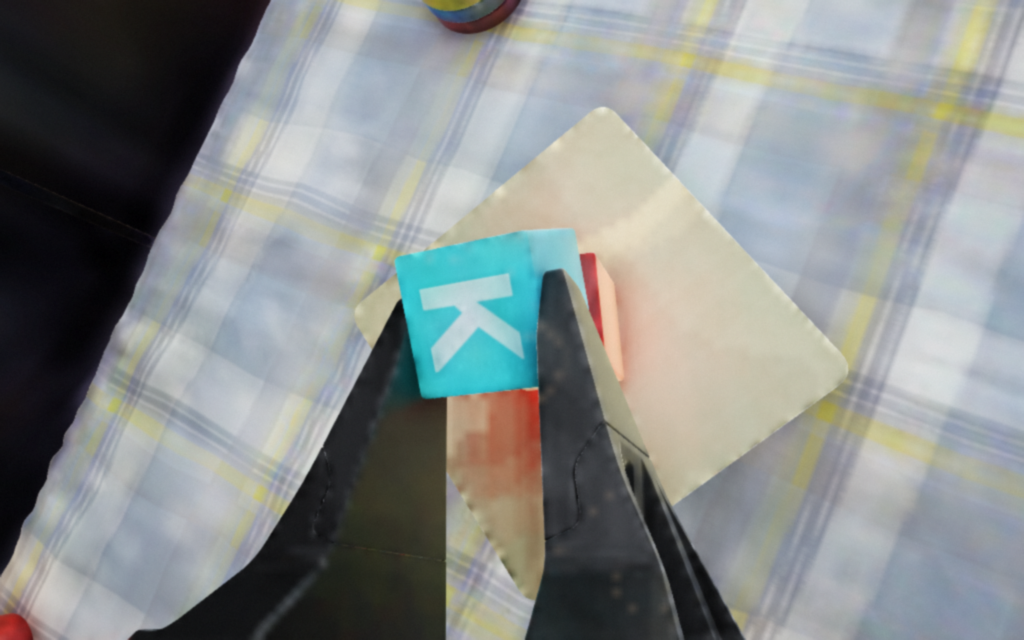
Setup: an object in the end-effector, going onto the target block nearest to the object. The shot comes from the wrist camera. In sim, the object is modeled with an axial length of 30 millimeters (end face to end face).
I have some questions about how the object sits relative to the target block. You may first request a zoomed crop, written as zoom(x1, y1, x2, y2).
zoom(390, 110, 660, 380)
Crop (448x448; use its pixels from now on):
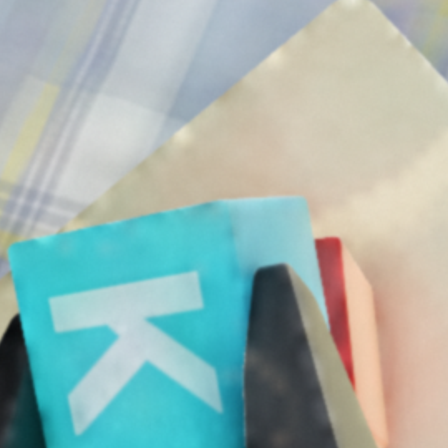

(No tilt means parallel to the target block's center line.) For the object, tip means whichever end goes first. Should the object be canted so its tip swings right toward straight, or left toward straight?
Left

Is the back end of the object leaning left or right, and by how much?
Left, 6°

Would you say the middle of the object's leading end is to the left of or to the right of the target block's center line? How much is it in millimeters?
Right, 0.3 mm

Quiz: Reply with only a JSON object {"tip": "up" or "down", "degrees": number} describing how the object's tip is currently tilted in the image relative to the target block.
{"tip": "up", "degrees": 20}
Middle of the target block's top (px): (252, 340)
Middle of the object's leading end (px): (228, 316)
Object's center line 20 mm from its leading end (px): (169, 335)
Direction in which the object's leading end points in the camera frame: [0.38, -0.14, 0.91]
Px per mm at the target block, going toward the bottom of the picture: 6.4
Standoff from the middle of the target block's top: 13.9 mm
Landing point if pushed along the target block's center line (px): (254, 338)
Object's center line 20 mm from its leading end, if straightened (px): (182, 278)
